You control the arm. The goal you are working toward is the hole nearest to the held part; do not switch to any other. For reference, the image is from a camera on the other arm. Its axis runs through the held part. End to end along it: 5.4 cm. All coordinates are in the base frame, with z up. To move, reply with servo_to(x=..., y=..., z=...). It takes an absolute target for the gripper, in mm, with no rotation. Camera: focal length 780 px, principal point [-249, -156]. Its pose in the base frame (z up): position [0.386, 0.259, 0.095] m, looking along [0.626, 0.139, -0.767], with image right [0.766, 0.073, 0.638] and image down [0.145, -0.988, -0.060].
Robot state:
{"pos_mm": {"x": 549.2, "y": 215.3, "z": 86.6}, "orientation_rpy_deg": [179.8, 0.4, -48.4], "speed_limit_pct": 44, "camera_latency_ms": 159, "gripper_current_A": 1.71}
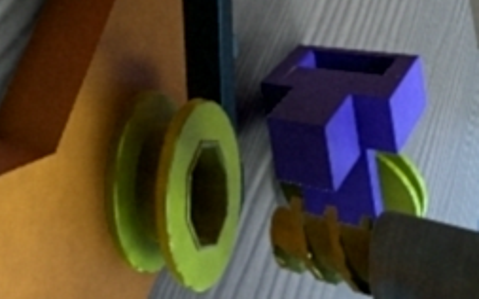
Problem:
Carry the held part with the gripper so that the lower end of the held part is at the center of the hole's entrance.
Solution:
servo_to(x=551.3, y=217.7, z=75.0)

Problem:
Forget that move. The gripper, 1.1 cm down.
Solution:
servo_to(x=549.2, y=215.3, z=75.6)
